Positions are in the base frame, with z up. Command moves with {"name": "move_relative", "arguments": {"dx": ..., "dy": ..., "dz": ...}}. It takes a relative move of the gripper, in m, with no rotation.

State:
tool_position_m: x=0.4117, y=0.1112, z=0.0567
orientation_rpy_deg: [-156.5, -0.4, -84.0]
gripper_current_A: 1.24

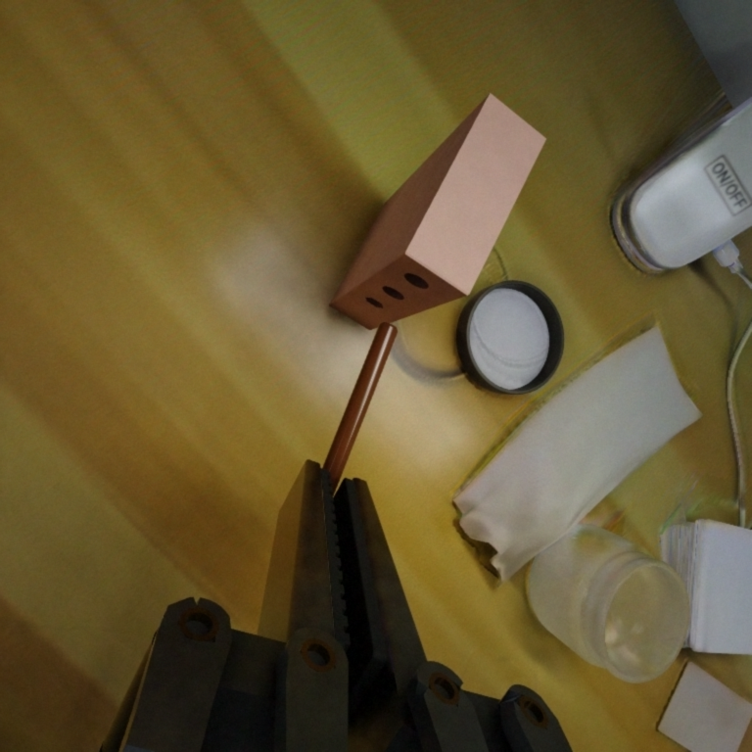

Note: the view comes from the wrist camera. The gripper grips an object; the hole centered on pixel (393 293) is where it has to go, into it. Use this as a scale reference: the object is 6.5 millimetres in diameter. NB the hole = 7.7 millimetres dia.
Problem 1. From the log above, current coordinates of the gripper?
x=0.4117, y=0.1112, z=0.0567

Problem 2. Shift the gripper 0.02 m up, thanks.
{"name": "move_relative", "arguments": {"dx": 0.0000, "dy": 0.0000, "dz": 0.0200}}
